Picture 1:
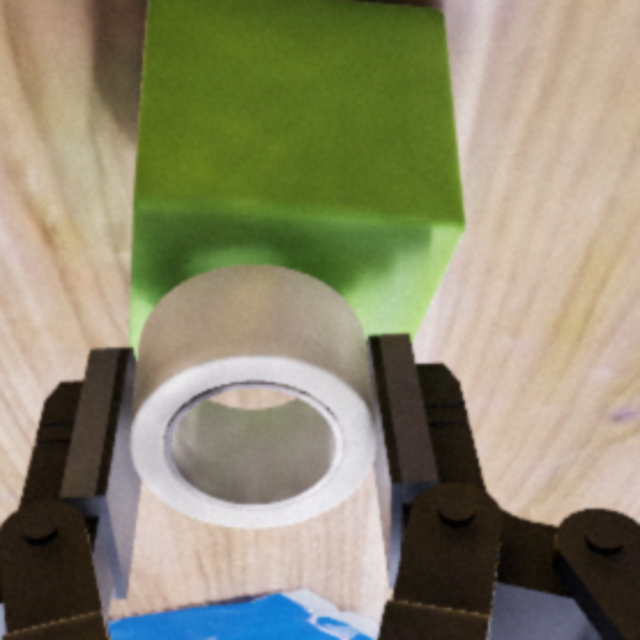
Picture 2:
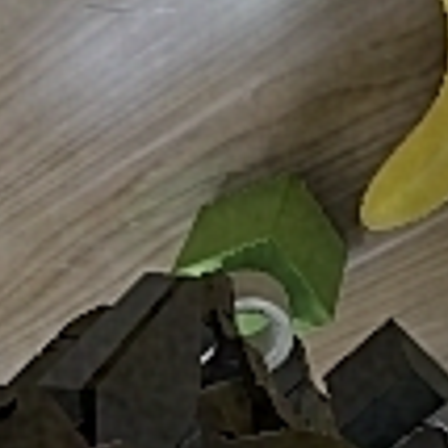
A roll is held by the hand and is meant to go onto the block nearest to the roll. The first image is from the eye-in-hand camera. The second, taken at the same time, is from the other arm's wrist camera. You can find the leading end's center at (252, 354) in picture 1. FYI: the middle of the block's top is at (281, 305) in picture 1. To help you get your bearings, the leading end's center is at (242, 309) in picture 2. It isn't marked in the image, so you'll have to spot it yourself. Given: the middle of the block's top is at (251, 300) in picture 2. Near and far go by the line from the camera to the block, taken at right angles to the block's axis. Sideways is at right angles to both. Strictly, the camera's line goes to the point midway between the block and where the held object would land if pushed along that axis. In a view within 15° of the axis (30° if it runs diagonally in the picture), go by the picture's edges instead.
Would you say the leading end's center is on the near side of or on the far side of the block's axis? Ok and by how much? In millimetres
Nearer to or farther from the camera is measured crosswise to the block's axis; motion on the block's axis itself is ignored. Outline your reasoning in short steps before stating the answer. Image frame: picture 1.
Picture 1: leading end at (252, 354), block at (281, 305)
Picture 2: leading end at (242, 309), block at (251, 300)
Let g be the gap along the axis, d the offset away from picture 1's camera, and s the offset to the right in picture 1
s ≈ -5.1 mm
In picture 1 it looks 8.5 mm out along the axis: 0.85 g + 0.53 d + 0.01 s = 8.5
In picture 2 it looks -2.5 mm across the axis (right is positive): -0.61 d + 0.79 s = -2.5
Solving: g = 11.6 mm, d = -2.5 mm
Answer: near side, 2.5 mm
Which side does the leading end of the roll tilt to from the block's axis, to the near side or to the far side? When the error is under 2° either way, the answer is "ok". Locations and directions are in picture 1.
far side
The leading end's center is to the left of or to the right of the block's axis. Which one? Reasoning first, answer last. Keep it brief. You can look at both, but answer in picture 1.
Leading end at (252, 354), block at (281, 305)
Gap along the axis ≈ 11.7 mm
Pushed straight on, it lands at (252, 297)
Its miss has a component of 28.4 px left
Scale that way ≈ 5.55 px/mm
Offset = 28.4 / 5.55 = 5.1 mm
Answer: left
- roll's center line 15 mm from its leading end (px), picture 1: (253, 414)
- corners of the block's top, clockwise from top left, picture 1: (132, 204), (470, 229), (397, 383), (127, 366)
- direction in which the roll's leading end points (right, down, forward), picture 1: [-0.01, -0.66, 0.75]
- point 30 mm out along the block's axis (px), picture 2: (235, 349)
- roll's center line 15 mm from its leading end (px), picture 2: (244, 328)
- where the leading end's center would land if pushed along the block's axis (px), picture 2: (249, 290)
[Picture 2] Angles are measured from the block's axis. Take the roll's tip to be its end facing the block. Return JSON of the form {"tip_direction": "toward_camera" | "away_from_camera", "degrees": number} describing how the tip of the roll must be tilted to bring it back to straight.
{"tip_direction": "toward_camera", "degrees": 15}
